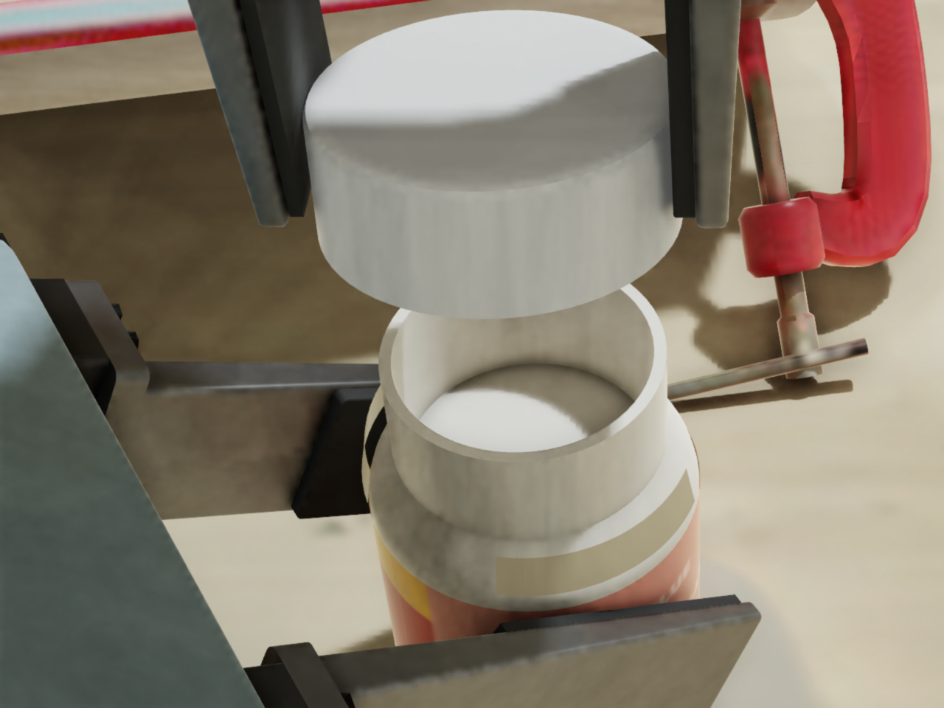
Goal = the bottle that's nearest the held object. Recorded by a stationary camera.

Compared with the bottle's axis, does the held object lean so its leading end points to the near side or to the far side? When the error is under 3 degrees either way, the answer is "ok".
near side
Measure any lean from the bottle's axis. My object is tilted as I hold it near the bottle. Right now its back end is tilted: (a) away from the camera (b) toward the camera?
a
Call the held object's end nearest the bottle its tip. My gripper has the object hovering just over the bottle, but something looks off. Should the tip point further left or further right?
Further right.
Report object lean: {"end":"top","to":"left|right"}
{"end":"top","to":"right"}
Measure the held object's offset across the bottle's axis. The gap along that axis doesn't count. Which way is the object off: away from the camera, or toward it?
toward
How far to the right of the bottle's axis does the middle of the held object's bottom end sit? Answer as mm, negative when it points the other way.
-1
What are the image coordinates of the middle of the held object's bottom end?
(499, 213)
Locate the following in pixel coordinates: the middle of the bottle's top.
(521, 351)
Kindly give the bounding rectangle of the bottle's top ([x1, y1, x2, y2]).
[378, 251, 667, 461]
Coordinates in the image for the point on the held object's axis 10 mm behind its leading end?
(495, 153)
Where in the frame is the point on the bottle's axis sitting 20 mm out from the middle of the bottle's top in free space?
(512, 261)
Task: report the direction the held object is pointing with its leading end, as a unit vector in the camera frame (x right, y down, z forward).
[0.07, 0.81, 0.59]
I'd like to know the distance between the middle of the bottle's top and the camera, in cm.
31.2 cm
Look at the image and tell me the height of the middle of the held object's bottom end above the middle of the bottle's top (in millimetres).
38
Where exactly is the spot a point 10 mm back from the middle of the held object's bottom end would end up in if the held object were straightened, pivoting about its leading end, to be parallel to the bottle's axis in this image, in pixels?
(493, 160)
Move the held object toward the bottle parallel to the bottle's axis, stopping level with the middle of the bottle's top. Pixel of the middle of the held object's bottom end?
(518, 392)
